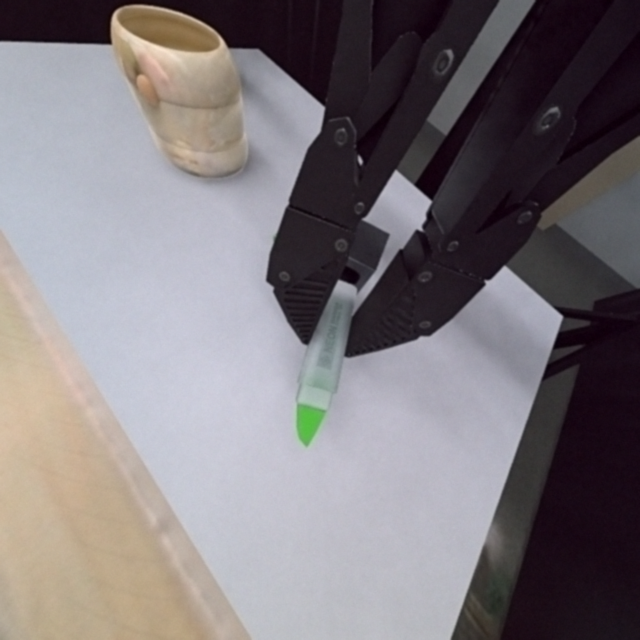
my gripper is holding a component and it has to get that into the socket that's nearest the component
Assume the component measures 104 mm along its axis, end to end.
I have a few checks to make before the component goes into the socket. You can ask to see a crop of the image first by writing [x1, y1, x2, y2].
[250, 230, 420, 400]
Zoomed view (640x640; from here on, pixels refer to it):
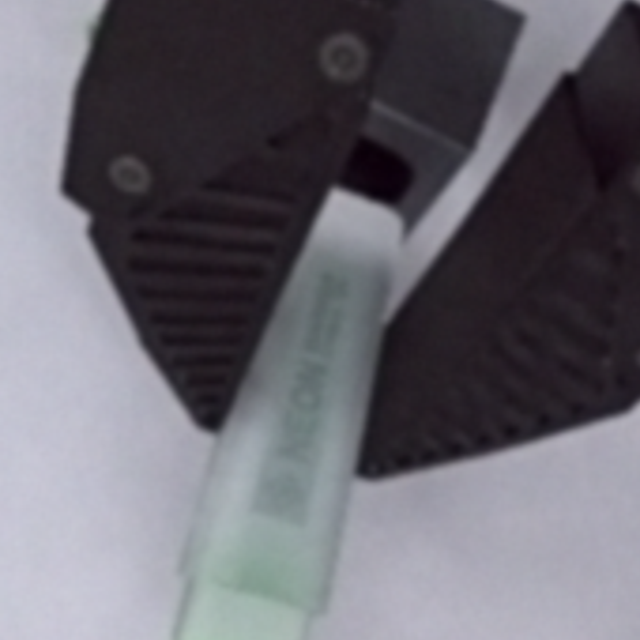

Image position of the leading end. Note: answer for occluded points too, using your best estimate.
(344, 210)

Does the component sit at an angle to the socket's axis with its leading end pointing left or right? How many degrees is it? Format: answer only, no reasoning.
9.4° left

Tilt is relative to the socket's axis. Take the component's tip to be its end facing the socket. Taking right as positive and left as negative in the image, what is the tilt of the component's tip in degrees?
-9.4°

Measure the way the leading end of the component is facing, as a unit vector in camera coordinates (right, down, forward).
[0.25, -0.88, 0.41]

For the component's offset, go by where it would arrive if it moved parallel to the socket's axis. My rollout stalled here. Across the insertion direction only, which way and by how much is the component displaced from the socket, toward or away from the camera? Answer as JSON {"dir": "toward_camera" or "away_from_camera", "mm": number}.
{"dir": "away_from_camera", "mm": 6}

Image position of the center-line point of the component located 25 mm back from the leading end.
(317, 319)

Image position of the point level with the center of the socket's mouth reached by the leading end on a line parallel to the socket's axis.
(356, 185)

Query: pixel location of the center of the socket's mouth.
(350, 161)

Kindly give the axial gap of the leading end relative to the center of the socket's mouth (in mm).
7

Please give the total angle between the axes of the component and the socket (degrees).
9.5
